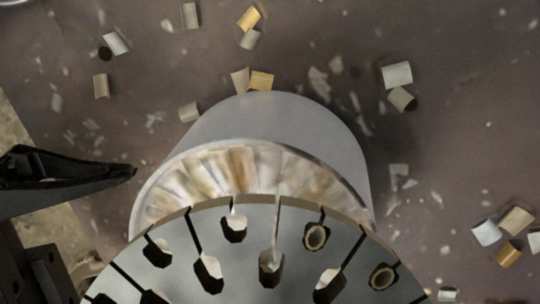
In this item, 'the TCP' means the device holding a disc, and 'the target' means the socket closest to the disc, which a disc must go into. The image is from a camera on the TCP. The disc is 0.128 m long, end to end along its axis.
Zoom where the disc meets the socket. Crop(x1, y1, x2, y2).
crop(180, 174, 310, 304)
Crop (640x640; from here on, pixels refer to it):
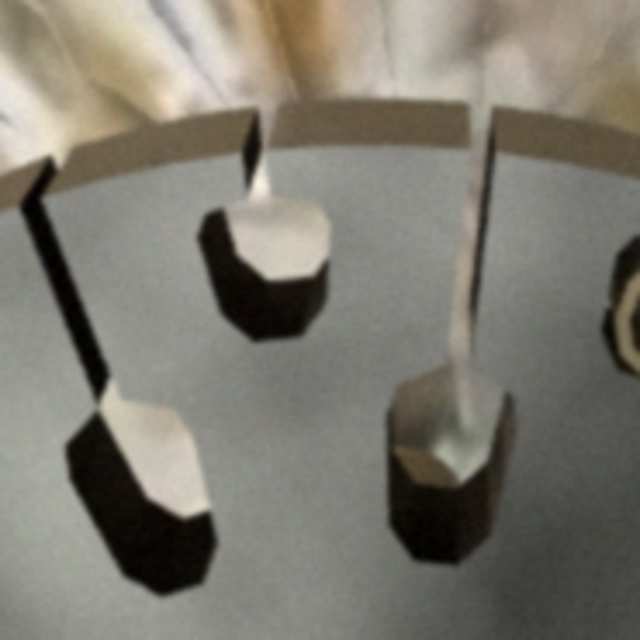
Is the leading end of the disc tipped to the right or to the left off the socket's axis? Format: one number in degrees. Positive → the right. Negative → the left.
-4
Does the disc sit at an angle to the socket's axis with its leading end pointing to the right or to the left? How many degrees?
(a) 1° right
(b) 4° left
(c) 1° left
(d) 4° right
b
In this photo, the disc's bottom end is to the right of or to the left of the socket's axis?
Right
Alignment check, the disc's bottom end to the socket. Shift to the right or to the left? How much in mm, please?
Left, 8.1 mm
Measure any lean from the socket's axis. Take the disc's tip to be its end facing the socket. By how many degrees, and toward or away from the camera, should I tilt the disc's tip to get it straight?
16 degrees, toward the camera.
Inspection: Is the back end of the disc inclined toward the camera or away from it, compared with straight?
The back end is inclined 16° toward the camera.
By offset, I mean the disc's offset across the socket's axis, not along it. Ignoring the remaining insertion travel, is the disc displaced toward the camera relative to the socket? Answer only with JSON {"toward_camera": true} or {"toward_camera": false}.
{"toward_camera": false}
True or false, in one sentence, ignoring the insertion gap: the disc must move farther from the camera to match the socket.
False, it must not move farther from the camera.
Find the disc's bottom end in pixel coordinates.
(403, 506)
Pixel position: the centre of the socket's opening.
(349, 398)
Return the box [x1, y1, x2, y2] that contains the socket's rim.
[234, 297, 467, 494]
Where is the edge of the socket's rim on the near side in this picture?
(372, 301)
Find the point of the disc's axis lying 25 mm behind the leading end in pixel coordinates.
(397, 618)
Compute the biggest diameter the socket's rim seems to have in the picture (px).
236 px
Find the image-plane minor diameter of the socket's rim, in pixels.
193 px
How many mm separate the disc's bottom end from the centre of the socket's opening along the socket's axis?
10.2 mm
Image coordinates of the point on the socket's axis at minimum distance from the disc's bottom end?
(334, 456)
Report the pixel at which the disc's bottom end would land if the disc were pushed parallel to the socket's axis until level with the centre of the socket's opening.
(416, 446)
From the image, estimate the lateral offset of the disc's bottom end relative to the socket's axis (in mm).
9.1 mm
